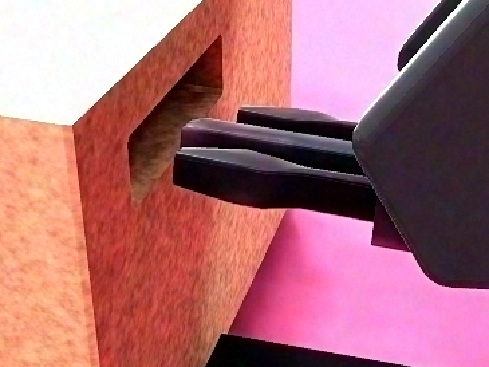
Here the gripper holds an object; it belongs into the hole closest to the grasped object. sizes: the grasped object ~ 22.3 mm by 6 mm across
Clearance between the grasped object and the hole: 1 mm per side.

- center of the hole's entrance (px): (182,112)
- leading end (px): (186,136)
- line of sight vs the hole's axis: 70 degrees
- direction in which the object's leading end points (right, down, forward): [-0.98, -0.15, 0.12]
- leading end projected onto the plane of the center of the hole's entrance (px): (157,132)
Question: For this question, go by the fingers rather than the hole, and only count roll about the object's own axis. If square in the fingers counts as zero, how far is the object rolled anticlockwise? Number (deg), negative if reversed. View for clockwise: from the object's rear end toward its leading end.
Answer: -6
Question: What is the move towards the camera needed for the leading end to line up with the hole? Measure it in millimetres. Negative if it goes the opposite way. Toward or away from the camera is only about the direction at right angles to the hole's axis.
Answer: -6
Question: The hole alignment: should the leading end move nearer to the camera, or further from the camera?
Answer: further
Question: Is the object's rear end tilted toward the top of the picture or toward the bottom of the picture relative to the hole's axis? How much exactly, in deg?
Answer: down, 1 degree
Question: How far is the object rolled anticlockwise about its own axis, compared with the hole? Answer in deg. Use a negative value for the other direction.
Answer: -15
